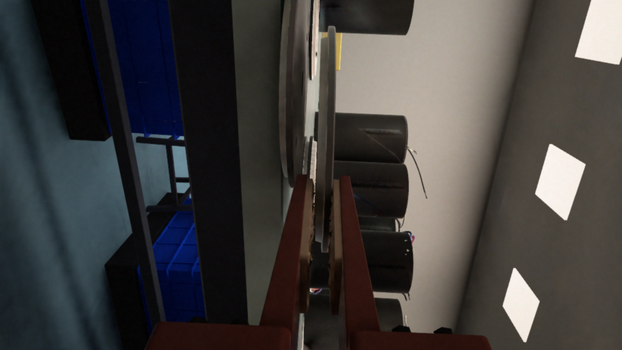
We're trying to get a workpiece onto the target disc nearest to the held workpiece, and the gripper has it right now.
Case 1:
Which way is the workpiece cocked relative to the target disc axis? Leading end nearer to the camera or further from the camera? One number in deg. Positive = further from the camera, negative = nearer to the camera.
0
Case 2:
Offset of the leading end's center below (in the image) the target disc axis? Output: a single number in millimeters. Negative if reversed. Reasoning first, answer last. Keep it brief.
Leading end at [318, 141], target disc at [302, 84]
Gap along the axis ≈ 8.4 mm
Pushed straight on, it lands at [298, 140]
Its miss has a component of 56.8 px toward the bottom of the picture
Scale that way ≈ 2.28 px/mm
Offset = 56.8 / 2.28 = 24.9 mm
So: 24.9
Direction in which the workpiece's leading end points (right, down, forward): [-1.00, -0.03, 0.02]
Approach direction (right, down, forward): [-1.00, -0.05, 0.03]
